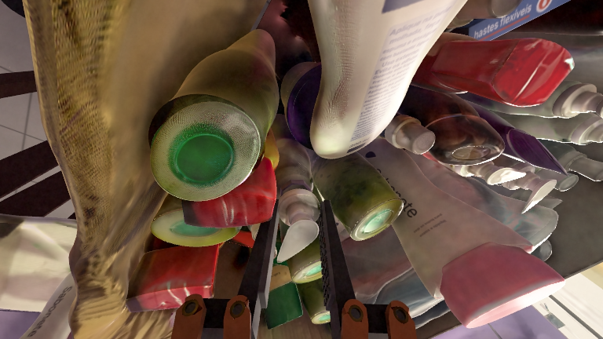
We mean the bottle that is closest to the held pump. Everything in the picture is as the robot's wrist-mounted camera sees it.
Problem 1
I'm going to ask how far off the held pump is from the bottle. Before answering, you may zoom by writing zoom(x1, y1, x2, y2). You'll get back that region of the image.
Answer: zoom(240, 160, 340, 260)
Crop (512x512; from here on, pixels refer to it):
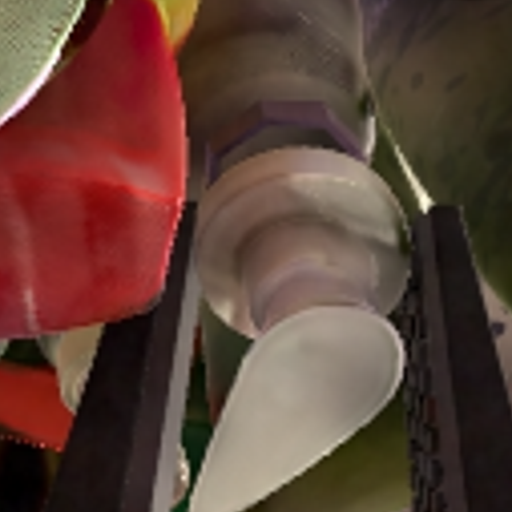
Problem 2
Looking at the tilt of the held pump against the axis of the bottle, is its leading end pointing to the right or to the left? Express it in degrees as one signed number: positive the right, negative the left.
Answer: 5
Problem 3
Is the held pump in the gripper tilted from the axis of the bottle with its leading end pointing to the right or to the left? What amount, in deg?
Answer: 5° right
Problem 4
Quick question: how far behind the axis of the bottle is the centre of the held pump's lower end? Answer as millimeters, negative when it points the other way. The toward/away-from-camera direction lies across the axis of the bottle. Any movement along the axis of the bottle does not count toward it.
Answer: -0.6
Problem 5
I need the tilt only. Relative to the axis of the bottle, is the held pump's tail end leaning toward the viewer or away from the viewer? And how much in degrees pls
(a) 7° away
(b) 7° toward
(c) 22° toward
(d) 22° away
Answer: b
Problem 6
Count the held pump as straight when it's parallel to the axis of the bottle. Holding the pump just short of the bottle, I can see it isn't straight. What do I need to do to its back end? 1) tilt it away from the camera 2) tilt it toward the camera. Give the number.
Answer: 1
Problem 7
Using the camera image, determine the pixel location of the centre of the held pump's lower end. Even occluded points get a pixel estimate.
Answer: (298, 233)
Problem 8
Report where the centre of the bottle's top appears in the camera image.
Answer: (285, 182)
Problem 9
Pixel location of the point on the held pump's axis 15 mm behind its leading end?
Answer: (304, 303)
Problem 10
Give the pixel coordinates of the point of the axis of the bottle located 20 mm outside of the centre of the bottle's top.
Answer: (308, 274)
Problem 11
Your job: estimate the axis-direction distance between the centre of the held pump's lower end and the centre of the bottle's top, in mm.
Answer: 12.3
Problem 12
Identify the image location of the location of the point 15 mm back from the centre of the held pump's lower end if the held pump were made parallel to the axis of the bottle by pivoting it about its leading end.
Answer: (317, 310)
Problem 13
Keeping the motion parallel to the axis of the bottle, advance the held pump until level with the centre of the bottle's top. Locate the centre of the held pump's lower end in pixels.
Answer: (284, 179)
